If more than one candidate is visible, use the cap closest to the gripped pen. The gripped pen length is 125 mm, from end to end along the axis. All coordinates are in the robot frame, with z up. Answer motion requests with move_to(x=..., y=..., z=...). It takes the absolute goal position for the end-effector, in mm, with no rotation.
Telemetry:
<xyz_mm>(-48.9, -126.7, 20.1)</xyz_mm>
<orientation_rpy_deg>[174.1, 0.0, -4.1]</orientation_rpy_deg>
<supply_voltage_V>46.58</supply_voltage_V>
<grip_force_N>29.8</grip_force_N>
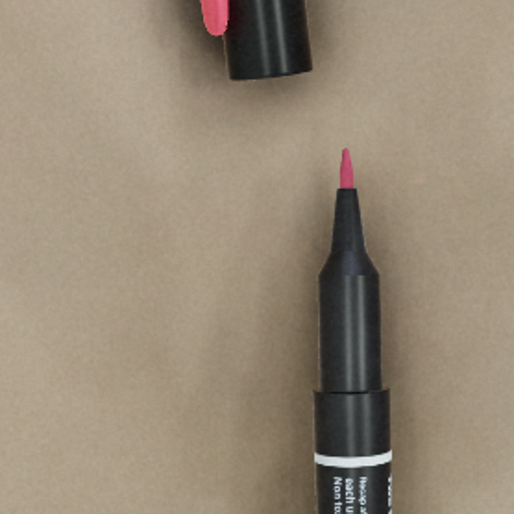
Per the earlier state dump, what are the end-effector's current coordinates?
(-48.9, -126.7, 20.1)

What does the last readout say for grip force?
29.8 N
